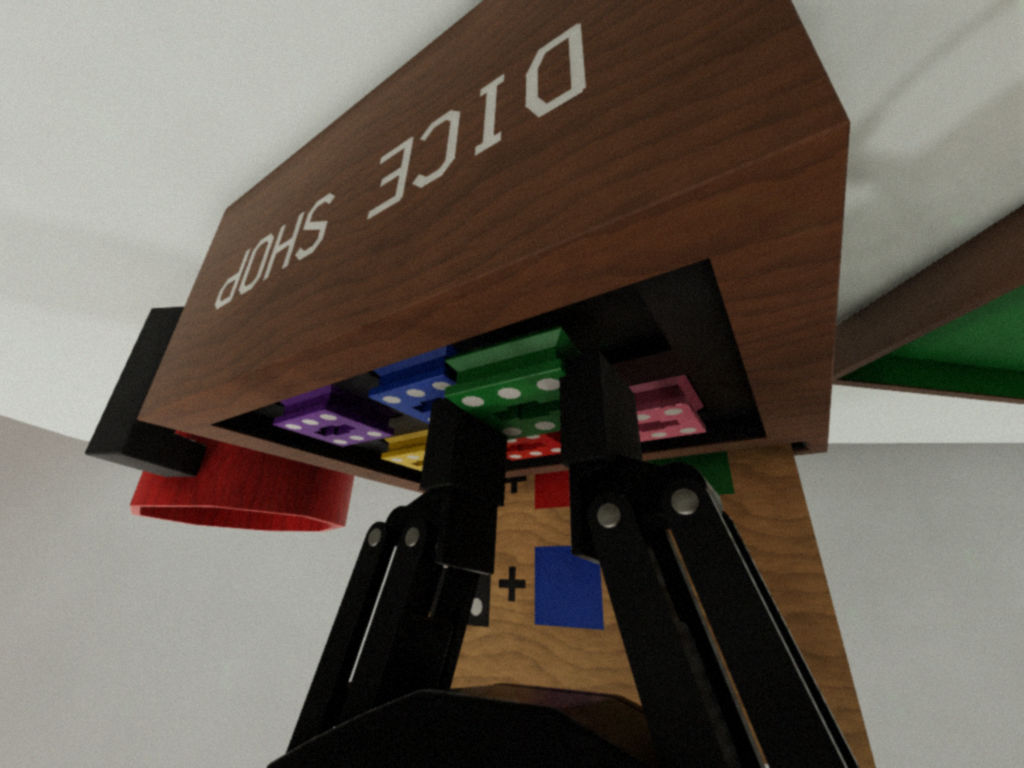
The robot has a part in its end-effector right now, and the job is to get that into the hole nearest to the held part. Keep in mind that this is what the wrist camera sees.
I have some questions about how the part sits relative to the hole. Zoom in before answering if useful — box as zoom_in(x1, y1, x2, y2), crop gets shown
zoom_in(360, 110, 770, 520)
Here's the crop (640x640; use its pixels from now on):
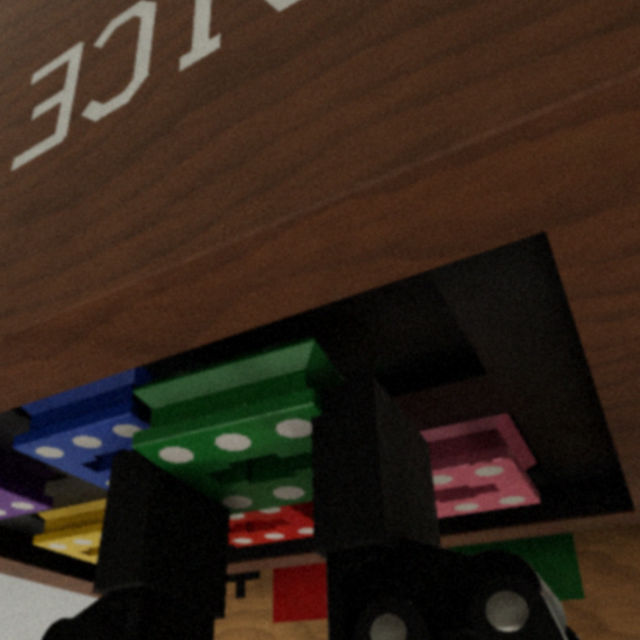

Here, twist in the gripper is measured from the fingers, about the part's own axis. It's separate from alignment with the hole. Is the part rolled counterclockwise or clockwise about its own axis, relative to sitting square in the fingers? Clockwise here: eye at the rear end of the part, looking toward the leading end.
clockwise

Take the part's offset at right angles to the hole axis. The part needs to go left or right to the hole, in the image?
Right

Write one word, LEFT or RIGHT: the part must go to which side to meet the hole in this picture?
RIGHT

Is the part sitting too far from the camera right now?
Yes

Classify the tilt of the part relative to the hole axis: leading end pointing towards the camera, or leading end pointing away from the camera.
away

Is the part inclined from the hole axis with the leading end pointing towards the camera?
no

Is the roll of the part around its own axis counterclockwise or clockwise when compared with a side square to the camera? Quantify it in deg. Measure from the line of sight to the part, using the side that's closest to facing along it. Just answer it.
counterclockwise, 26.7°

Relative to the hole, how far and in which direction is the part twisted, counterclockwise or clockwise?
It's twisted 4.3° clockwise.
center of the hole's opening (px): (358, 355)
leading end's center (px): (264, 399)
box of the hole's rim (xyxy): [216, 264, 489, 417]
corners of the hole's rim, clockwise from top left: (216, 335), (425, 264), (489, 374), (312, 417)
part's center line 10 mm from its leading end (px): (262, 462)
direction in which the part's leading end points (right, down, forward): [0.04, -0.87, 0.49]
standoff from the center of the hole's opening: 4.8 mm
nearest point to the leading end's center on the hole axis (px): (360, 386)
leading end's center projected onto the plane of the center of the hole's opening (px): (264, 369)
